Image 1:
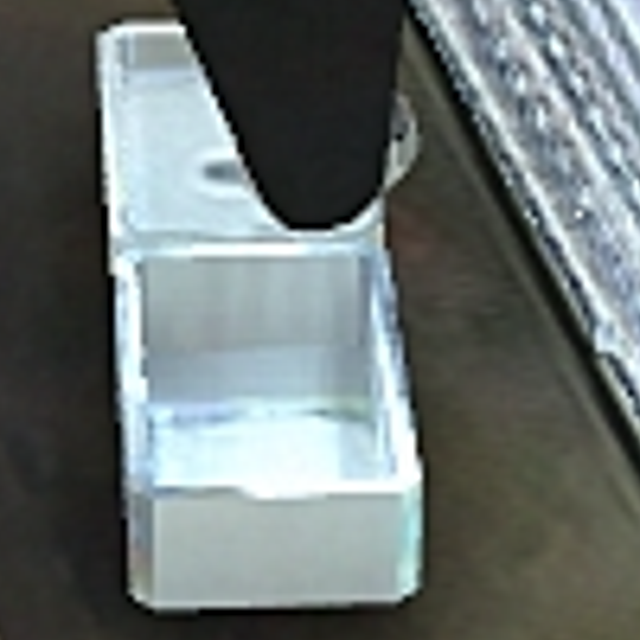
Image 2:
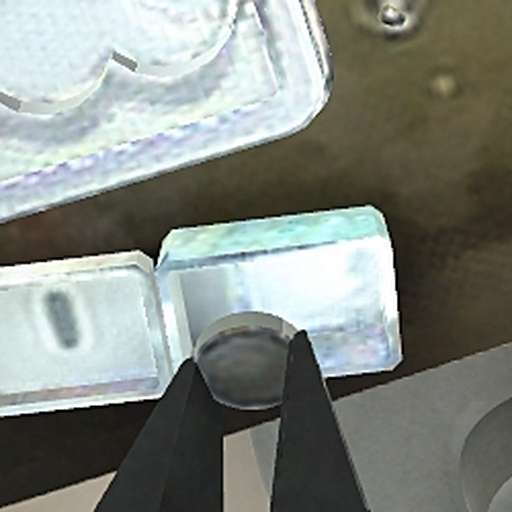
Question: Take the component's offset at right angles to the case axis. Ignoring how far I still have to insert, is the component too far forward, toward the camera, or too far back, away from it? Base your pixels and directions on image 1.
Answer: It's too far back.
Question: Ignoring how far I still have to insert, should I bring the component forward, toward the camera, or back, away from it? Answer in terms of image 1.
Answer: I should bring it forward.
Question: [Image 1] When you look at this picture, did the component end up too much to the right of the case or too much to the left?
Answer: right
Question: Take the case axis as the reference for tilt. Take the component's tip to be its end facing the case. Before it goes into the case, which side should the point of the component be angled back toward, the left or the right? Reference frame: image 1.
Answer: It should be angled back toward the left.
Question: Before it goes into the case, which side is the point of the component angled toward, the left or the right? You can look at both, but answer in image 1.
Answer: It's angled toward the right.
